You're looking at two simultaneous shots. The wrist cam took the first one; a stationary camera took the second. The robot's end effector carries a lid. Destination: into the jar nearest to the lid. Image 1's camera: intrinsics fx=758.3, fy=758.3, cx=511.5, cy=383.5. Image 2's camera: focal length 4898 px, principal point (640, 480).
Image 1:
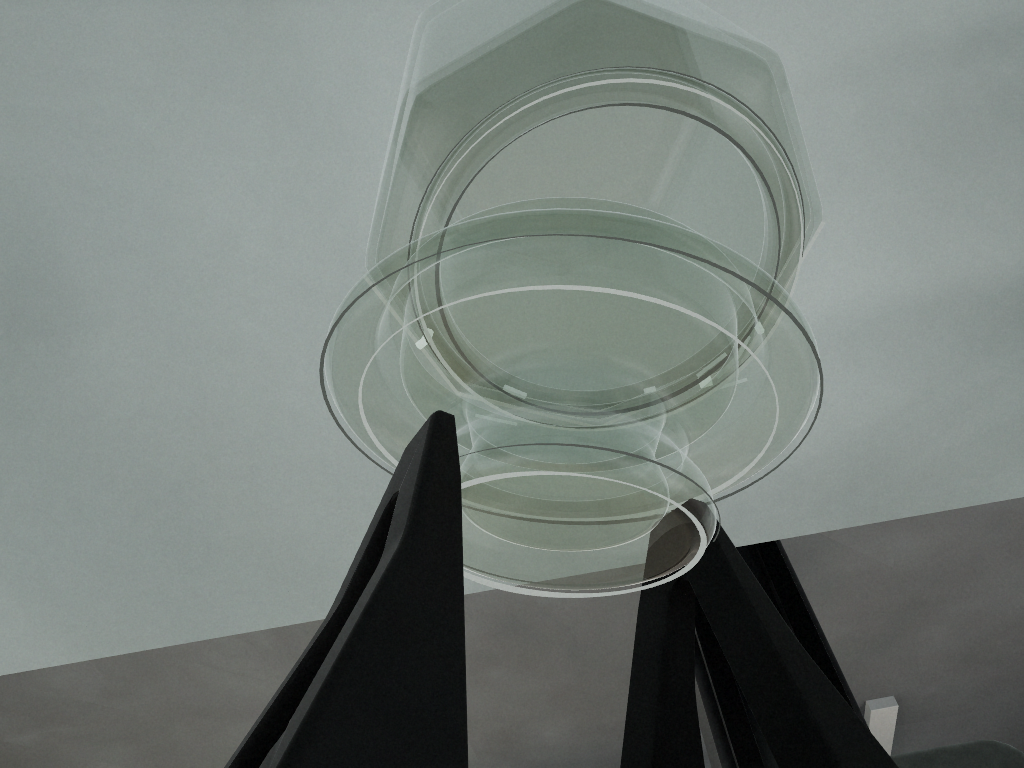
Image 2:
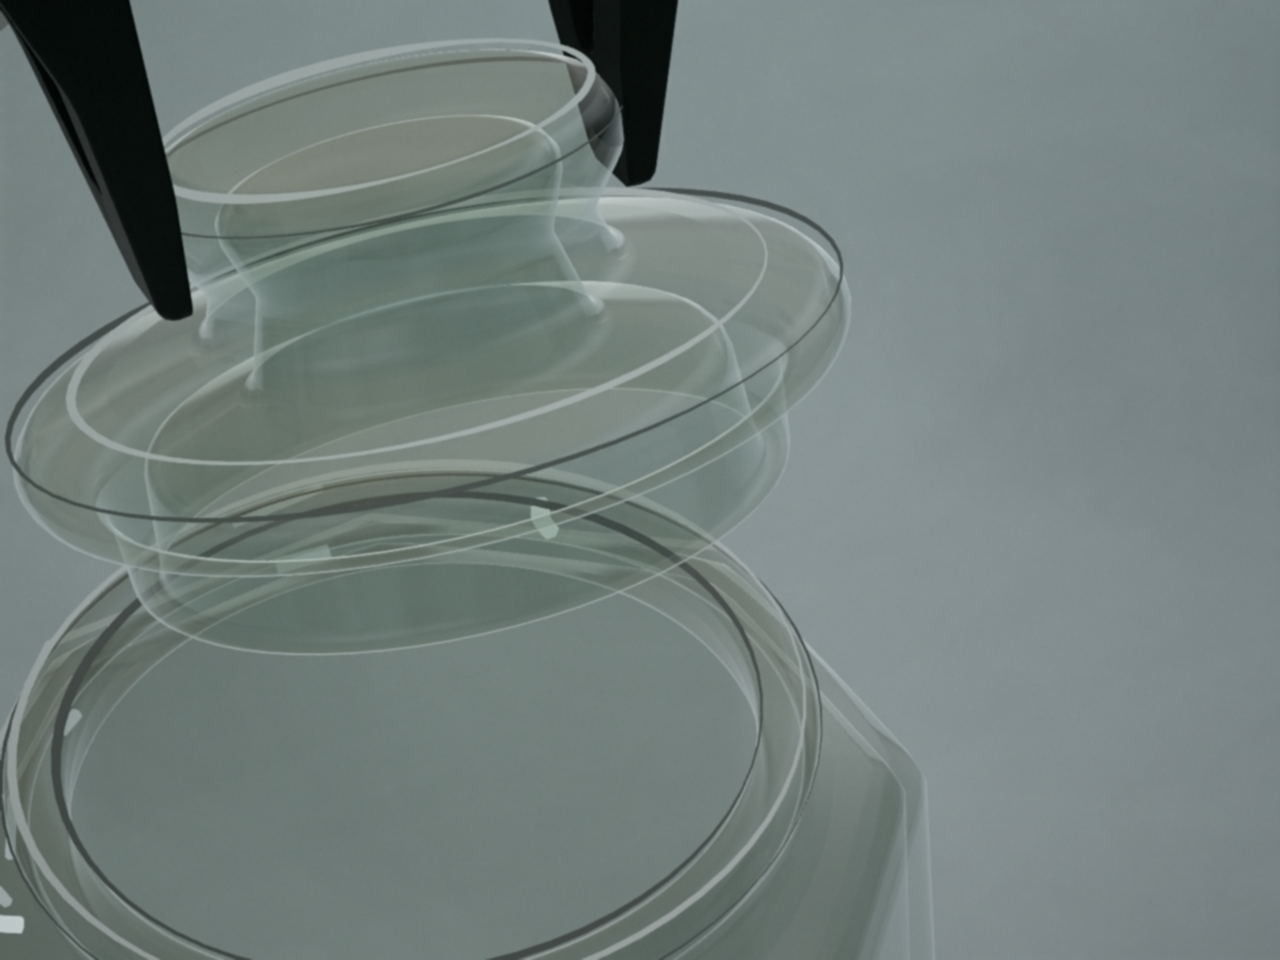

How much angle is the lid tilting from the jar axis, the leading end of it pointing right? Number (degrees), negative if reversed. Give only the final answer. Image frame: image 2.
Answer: 6

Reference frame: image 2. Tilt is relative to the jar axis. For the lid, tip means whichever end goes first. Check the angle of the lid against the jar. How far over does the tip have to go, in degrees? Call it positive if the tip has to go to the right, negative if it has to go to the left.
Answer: -6°

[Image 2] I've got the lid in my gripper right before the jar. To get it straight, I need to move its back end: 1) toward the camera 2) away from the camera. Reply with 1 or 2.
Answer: 1

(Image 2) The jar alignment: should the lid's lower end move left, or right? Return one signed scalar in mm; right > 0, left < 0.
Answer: -8.8

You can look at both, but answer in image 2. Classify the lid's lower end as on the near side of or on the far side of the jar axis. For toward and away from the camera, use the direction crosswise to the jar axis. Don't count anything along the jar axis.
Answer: Far side

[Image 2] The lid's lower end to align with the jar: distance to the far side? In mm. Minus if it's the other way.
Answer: -9.0
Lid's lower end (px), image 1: (568, 333)
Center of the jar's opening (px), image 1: (608, 278)
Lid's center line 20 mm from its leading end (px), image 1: (564, 410)
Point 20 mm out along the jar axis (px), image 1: (624, 322)
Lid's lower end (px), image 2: (463, 515)
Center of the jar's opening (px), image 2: (412, 721)
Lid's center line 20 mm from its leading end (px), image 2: (425, 354)
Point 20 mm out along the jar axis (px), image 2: (394, 591)
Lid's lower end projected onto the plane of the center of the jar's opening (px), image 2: (480, 660)
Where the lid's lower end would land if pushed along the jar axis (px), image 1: (555, 283)

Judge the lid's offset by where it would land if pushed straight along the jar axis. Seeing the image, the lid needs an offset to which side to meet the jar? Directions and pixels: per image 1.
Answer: The right

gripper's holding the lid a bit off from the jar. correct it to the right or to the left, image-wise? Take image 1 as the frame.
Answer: to the right
